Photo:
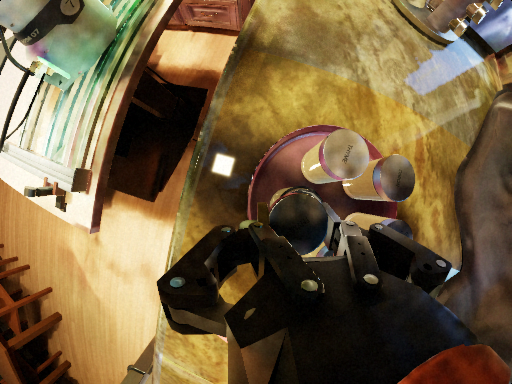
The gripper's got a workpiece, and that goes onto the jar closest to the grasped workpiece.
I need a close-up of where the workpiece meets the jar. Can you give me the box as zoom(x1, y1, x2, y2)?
zoom(260, 170, 390, 300)
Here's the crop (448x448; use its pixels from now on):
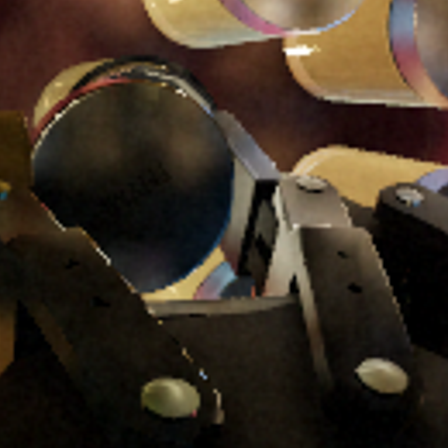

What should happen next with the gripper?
Move the workpiece 9 mm to the right and 6 mm toward the top of the picture. Then slide it straight on.
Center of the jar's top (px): (149, 147)
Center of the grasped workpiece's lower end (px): (120, 181)
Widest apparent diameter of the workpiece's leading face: 205 px
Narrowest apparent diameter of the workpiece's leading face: 196 px
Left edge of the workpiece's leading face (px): (18, 182)
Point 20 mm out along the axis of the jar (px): (169, 155)
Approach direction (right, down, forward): [0.00, 0.00, 1.00]

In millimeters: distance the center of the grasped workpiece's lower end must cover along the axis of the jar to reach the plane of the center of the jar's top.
Unclear from nearly end-on: about 8 to 27 mm. A look from the side would help.
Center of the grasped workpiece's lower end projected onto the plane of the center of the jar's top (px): (109, 172)
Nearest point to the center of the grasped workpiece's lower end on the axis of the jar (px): (164, 153)
